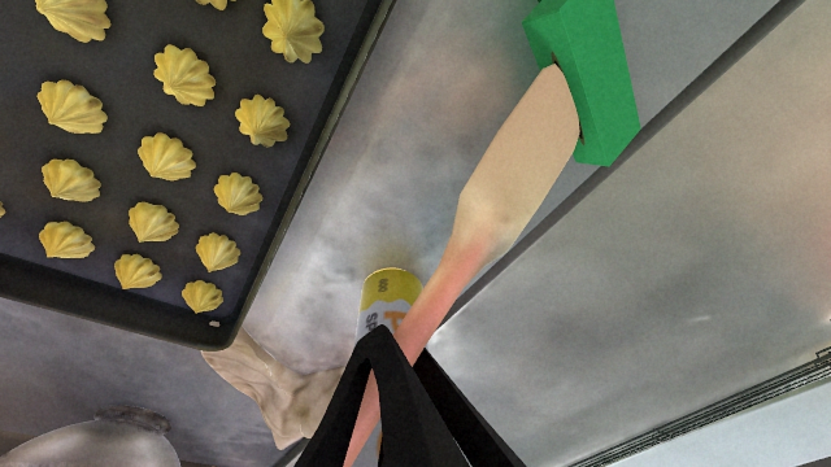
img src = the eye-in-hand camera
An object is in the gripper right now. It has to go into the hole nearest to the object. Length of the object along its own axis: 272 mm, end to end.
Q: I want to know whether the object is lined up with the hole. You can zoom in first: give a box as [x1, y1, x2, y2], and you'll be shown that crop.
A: [260, 0, 710, 450]
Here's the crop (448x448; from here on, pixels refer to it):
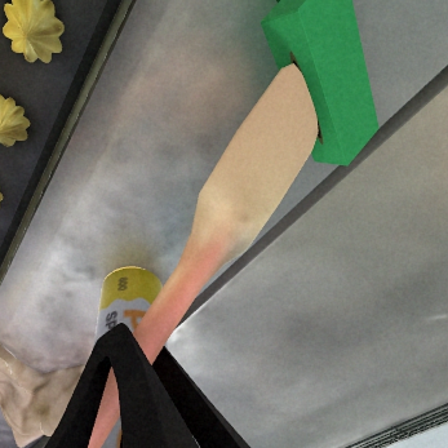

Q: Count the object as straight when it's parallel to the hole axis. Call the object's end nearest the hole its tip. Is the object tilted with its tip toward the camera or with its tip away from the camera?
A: It's tilted 7.1° with its tip away from the camera.

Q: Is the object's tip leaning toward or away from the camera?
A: It's leaning away from the camera.

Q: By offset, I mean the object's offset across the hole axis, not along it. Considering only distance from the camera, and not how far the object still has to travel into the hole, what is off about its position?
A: It is too close to the camera

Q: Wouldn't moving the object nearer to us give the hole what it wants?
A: No

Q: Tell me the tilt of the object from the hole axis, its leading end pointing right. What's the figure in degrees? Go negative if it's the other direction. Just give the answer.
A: -6.6

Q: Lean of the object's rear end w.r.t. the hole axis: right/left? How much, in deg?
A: 6.6 deg right

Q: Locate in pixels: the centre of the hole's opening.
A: (308, 102)

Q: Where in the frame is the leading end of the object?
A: (309, 96)

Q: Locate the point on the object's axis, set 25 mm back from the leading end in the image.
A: (286, 131)

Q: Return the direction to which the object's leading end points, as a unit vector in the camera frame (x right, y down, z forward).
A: [0.57, -0.79, 0.23]

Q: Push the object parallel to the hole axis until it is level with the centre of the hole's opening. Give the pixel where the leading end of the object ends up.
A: (315, 89)
